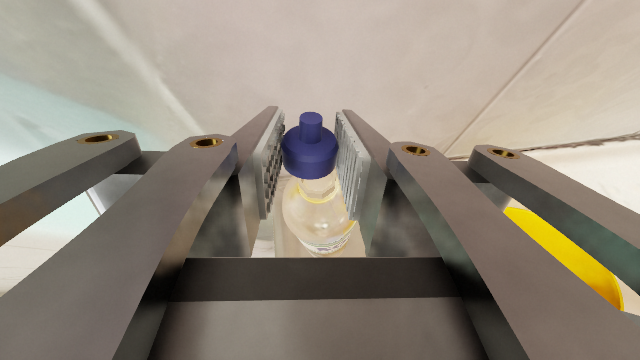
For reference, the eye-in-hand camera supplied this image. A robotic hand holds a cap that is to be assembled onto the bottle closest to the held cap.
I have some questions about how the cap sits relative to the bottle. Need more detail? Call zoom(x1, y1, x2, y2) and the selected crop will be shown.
zoom(250, 100, 380, 230)
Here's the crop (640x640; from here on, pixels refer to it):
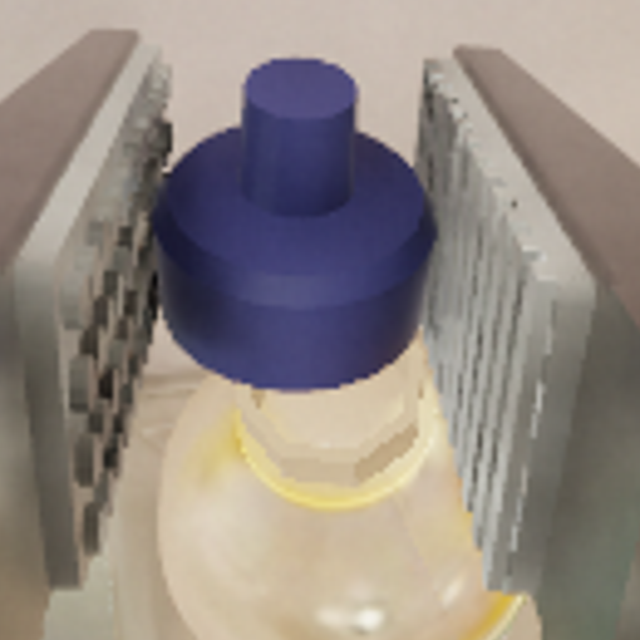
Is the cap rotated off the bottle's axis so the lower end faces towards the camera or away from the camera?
towards
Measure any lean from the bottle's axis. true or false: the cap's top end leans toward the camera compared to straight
false
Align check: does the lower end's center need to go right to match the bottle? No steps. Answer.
yes
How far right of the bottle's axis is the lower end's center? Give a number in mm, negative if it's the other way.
-2.5
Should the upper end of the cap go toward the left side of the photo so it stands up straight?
Yes
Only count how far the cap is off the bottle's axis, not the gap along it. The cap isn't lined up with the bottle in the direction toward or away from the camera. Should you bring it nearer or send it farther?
Nearer
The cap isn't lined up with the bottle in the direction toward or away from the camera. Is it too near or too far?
Too far
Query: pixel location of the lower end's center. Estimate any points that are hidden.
(293, 294)
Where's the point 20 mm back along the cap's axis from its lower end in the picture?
(299, 109)
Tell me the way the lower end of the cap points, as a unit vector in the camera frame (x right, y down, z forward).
[-0.06, 0.67, 0.74]
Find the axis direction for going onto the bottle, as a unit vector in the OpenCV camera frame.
[0.05, 0.43, 0.90]
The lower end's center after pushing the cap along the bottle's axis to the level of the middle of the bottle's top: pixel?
(303, 351)
